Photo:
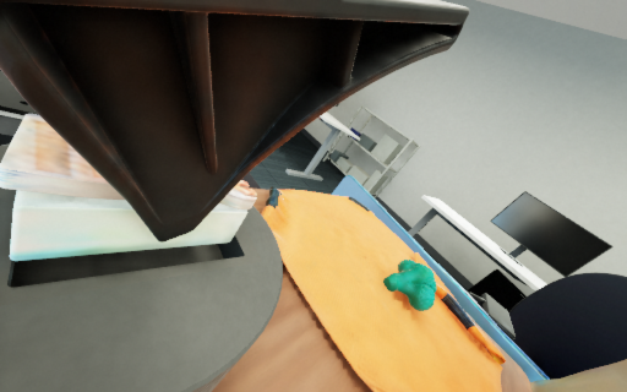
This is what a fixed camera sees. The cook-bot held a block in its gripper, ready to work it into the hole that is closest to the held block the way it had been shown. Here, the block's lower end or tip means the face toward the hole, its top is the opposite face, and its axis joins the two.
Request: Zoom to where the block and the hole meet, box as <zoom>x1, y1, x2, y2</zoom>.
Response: <zoom>0, 12, 380, 392</zoom>
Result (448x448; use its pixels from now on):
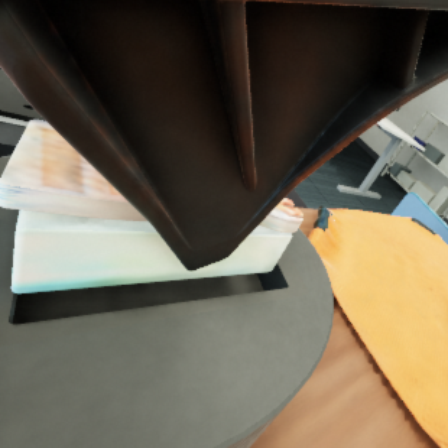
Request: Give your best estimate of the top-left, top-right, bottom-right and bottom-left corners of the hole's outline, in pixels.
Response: (30, 206), (258, 222), (289, 287), (7, 325)
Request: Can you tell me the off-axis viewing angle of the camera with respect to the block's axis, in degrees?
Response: 47°
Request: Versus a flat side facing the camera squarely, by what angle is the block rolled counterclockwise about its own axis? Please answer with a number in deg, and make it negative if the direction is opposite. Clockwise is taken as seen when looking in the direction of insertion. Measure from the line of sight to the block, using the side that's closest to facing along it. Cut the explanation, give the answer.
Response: 20
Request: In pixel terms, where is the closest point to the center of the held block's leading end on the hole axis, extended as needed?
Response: (183, 251)
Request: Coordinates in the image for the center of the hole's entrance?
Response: (182, 254)
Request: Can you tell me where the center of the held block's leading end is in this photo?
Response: (170, 242)
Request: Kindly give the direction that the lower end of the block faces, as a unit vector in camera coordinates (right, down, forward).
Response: [-0.54, 0.75, 0.37]
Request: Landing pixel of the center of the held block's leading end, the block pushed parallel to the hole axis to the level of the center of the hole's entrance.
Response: (169, 245)
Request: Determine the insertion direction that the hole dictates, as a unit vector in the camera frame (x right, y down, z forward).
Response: [-0.55, 0.75, 0.37]
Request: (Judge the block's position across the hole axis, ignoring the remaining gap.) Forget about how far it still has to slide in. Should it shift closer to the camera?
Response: Yes
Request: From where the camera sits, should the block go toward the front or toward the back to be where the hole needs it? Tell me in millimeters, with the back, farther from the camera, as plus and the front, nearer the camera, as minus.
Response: -3 mm
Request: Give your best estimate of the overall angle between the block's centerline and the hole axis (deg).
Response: 0°
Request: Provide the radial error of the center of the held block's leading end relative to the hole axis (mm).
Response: 6 mm
